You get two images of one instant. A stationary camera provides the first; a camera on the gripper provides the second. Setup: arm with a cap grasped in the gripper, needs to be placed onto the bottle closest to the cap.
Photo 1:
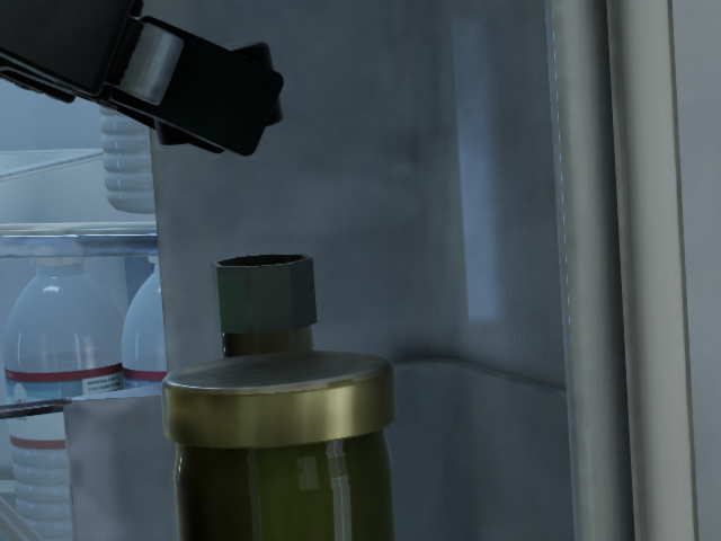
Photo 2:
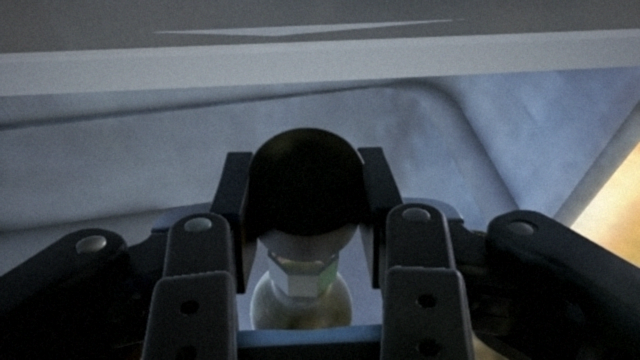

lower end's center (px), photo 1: (221, 132)
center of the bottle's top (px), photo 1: (261, 259)
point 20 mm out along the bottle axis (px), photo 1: (256, 178)
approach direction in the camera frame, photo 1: [0.06, 0.99, 0.12]
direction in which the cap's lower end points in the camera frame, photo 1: [0.18, 0.97, 0.14]
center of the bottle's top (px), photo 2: (303, 243)
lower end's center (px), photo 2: (305, 210)
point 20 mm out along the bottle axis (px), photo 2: (303, 210)
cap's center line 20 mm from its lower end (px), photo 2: (306, 175)
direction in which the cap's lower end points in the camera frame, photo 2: [-0.03, 0.49, 0.87]
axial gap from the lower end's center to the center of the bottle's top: 31.9 mm
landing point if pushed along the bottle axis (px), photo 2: (304, 264)
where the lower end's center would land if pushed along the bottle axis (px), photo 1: (230, 262)

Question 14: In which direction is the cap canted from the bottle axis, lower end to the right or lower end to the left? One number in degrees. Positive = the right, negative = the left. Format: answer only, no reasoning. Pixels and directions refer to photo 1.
7

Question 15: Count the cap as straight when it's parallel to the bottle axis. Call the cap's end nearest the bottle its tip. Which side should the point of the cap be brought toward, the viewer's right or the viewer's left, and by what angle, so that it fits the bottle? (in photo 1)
The viewer's left, 7°

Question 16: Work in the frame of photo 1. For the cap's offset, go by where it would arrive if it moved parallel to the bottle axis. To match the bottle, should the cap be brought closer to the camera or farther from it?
Farther

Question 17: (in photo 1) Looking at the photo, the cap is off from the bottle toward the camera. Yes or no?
Yes

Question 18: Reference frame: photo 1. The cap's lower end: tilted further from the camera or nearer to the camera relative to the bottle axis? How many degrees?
further, 1°

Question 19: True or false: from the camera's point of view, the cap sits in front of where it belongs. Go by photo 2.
True

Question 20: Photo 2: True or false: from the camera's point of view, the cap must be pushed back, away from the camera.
True
